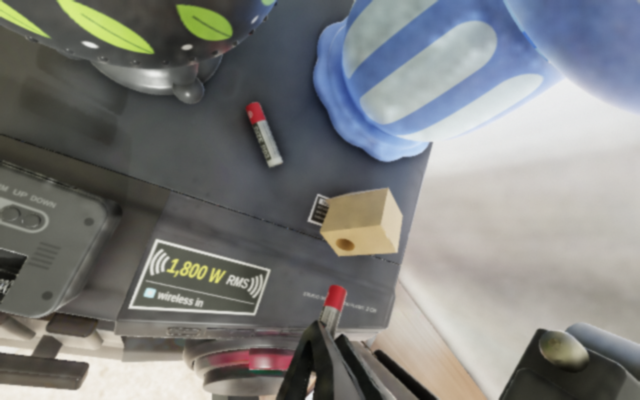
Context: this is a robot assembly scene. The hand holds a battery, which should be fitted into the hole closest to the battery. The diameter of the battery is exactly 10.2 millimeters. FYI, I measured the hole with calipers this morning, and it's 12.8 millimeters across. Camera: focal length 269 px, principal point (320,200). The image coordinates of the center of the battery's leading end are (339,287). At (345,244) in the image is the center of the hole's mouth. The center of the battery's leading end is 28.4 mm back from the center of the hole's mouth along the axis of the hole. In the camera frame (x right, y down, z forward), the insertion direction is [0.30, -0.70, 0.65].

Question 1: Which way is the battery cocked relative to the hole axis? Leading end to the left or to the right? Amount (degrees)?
Right, 1.3°

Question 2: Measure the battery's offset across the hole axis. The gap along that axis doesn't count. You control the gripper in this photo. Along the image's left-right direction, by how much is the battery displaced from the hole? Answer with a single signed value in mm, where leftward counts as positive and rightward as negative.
-4 mm

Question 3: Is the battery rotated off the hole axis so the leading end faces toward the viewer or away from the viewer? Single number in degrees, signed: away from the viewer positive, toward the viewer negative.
-0.8

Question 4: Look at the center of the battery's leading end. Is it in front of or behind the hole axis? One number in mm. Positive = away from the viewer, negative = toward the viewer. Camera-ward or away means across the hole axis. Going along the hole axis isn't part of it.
1
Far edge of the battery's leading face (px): (338,290)
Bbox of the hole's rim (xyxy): [335, 238, 354, 250]
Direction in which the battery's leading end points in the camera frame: [0.33, -0.70, 0.63]
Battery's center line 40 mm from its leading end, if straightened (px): (317,363)
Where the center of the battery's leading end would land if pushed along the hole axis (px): (350,246)
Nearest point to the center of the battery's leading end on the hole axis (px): (333,284)
